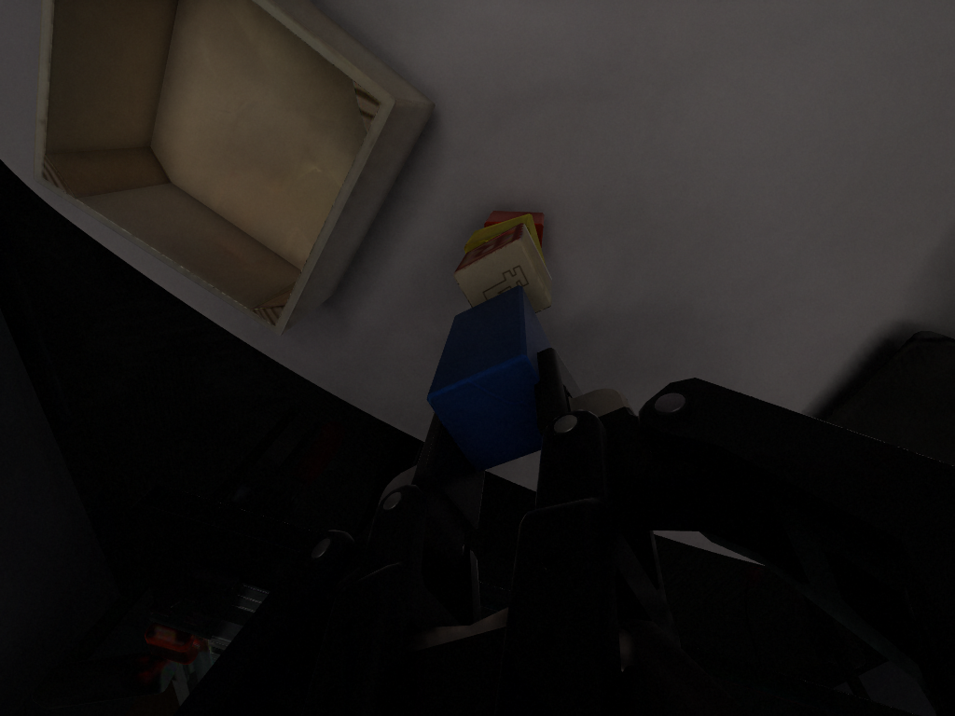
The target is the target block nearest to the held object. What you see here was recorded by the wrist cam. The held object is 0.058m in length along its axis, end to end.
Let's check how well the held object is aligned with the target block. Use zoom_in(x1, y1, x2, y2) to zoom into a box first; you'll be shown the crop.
zoom_in(280, 130, 640, 490)
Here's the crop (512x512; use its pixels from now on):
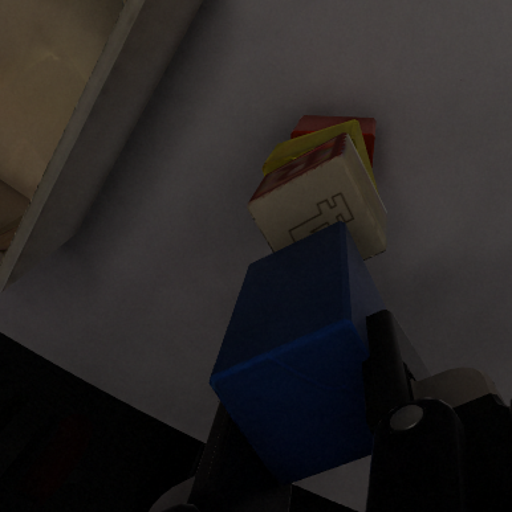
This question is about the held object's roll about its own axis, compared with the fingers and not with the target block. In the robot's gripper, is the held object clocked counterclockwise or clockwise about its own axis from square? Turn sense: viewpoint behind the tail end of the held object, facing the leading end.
Clockwise
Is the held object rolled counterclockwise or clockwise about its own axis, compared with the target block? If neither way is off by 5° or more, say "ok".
ok
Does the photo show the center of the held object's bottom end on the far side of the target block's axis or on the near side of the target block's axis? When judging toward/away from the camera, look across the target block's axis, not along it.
Far side
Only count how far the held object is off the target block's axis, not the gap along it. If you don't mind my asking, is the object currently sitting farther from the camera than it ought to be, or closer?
farther
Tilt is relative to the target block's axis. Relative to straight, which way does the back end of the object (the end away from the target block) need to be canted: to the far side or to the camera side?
Far side
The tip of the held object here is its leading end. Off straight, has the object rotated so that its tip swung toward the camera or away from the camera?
Away from the camera
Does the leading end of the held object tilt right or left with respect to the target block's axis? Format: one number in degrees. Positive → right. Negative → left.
-4
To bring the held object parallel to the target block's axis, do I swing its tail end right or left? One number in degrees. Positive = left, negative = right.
4
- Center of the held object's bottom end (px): [317, 287]
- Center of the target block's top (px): [316, 228]
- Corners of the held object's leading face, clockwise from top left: [245, 265], [343, 218], [388, 309], [294, 348]
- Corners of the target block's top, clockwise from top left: [243, 205], [340, 154], [389, 251], [295, 292]
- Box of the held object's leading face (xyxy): [245, 218, 388, 348]
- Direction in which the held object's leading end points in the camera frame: [0.08, -0.46, 0.89]
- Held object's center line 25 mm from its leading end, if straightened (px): [306, 334]
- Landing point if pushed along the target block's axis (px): [319, 276]
